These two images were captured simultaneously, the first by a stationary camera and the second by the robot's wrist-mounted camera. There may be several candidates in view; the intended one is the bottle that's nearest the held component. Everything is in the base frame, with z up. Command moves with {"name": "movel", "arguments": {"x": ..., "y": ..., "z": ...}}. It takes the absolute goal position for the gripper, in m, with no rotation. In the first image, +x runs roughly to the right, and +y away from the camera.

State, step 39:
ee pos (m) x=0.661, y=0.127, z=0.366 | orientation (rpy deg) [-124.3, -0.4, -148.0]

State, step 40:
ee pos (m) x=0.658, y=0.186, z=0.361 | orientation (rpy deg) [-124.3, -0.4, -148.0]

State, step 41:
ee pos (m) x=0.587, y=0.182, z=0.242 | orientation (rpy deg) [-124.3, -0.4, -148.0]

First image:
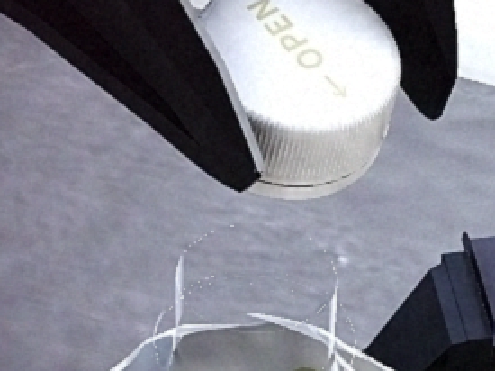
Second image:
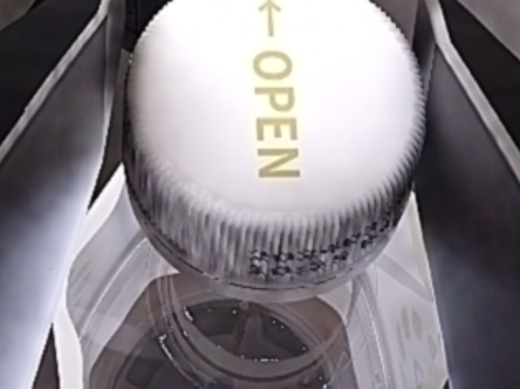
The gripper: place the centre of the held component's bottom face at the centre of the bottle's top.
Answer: {"name": "movel", "arguments": {"x": 0.584, "y": 0.183, "z": 0.210}}
